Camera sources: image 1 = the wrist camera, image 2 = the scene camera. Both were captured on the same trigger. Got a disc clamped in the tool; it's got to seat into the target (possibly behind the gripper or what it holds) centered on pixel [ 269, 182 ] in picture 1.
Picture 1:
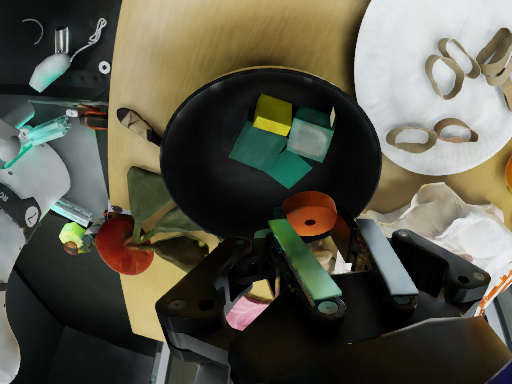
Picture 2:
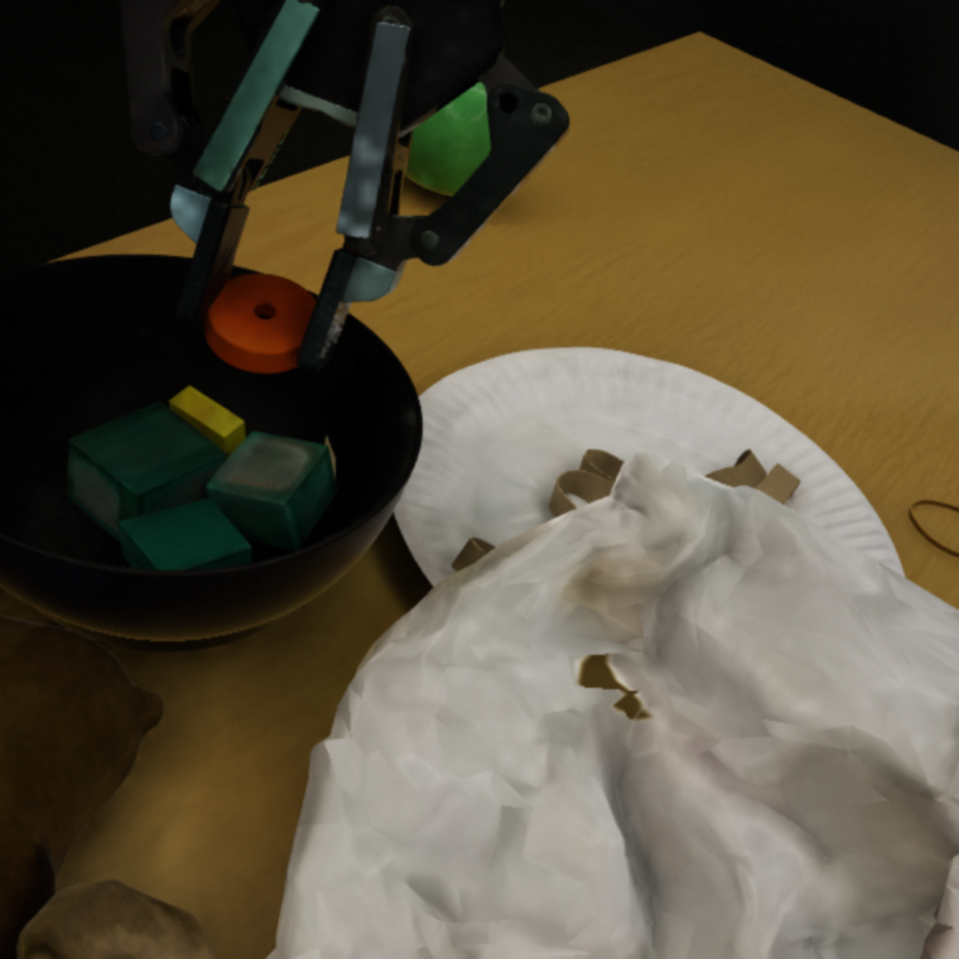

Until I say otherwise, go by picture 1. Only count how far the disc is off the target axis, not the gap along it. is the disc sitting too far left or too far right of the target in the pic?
too far right
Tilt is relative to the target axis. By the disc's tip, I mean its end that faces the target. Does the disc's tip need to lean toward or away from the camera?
It needs to lean away from the camera.
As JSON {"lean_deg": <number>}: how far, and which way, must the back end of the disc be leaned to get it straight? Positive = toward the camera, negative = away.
{"lean_deg": 9}
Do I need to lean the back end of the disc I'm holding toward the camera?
Yes.
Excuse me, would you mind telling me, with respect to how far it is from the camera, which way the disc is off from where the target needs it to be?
Too near the camera
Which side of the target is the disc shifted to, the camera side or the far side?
The camera side, 2 mm.
